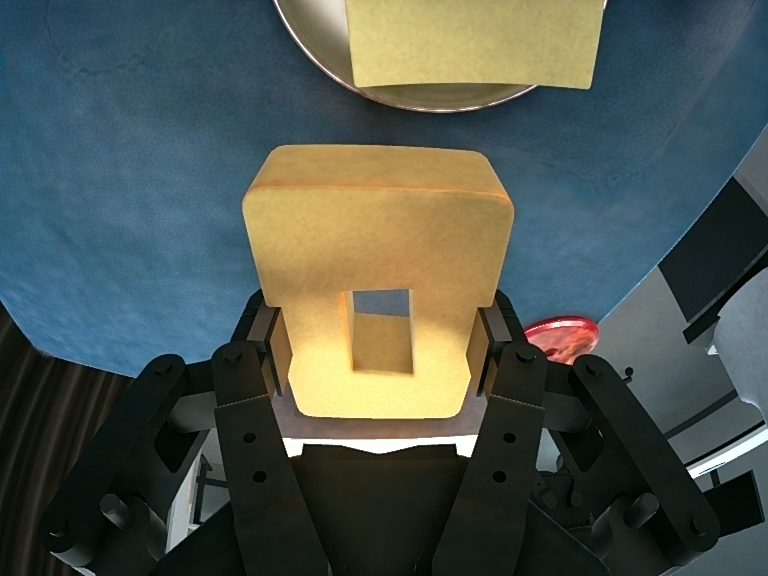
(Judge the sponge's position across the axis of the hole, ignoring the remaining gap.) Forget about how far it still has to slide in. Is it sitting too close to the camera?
Yes

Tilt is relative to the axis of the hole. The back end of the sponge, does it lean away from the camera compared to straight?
Yes

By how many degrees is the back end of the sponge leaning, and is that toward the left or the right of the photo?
5°, toward the right.

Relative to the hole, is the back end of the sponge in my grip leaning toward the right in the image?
Yes

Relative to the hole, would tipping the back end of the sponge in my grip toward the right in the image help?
No

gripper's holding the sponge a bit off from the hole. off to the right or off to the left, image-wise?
to the right

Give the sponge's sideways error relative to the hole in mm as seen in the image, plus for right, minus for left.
+1.8 mm
